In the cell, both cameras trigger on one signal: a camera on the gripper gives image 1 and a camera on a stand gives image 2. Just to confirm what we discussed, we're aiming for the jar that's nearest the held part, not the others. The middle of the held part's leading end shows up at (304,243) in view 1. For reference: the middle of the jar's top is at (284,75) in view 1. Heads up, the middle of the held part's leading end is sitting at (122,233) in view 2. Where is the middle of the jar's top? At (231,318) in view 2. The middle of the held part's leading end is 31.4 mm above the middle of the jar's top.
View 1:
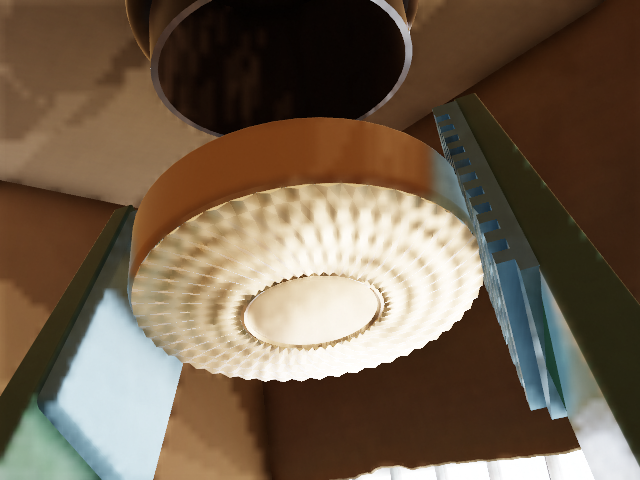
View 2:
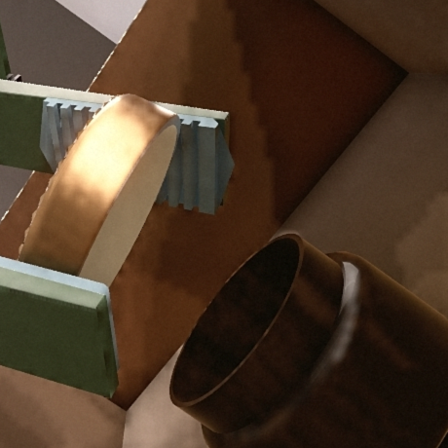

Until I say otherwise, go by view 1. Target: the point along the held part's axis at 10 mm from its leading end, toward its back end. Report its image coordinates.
(310,293)

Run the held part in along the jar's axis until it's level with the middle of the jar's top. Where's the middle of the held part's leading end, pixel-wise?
(285,86)

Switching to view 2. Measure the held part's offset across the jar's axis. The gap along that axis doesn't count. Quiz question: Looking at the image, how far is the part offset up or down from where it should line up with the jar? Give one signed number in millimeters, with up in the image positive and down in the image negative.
+2 mm

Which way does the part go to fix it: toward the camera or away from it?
Away from the camera, 3 mm.

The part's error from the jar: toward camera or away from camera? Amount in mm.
Toward camera, 3 mm.

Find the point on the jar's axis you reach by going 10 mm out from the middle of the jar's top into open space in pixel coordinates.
(195,293)

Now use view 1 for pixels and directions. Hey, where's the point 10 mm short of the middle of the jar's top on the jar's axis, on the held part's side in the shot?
(290,122)

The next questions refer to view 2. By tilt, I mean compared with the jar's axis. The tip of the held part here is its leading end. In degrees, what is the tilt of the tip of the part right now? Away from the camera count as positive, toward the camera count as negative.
-14°

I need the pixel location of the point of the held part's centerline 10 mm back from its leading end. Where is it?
(82,213)

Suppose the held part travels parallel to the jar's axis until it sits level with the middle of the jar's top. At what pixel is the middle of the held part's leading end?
(238,315)

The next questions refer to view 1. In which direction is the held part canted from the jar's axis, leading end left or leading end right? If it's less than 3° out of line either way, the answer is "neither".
neither
